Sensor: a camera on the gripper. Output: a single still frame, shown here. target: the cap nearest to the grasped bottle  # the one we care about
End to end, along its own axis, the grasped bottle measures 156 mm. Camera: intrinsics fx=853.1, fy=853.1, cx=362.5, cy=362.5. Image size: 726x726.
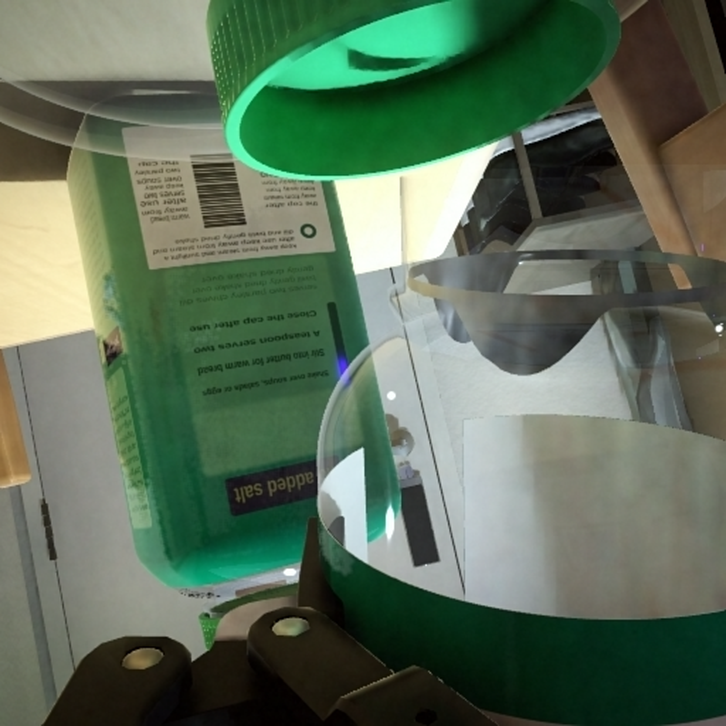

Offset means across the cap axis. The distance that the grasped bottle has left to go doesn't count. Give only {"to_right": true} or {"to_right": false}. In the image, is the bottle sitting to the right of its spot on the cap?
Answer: {"to_right": true}
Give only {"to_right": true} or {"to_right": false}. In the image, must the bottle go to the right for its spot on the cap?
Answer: {"to_right": false}
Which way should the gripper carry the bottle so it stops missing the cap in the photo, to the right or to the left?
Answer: It should carry it to the left.
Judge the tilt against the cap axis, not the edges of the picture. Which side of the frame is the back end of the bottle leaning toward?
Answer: Left
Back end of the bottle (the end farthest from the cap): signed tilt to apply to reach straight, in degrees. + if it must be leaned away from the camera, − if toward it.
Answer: -18°
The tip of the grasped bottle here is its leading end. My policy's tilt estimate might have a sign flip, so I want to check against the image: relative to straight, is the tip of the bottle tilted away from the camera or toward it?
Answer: The tip is tilted toward the camera.
